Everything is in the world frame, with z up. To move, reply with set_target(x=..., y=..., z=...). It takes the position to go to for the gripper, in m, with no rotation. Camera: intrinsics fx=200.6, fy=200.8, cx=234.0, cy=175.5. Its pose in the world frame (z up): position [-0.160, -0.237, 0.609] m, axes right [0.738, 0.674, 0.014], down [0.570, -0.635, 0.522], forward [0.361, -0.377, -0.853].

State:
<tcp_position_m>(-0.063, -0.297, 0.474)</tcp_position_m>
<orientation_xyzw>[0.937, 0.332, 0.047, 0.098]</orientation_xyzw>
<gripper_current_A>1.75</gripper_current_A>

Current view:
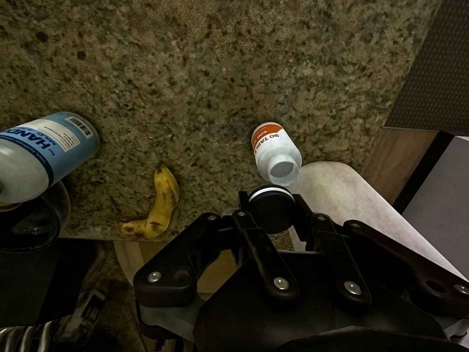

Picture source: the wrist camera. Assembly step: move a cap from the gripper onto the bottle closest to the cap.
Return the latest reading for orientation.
[0.937, 0.332, 0.047, 0.098]

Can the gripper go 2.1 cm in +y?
set_target(x=-0.063, y=-0.276, z=0.474)

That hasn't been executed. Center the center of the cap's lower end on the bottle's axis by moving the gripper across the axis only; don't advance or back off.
set_target(x=-0.046, y=-0.281, z=0.474)
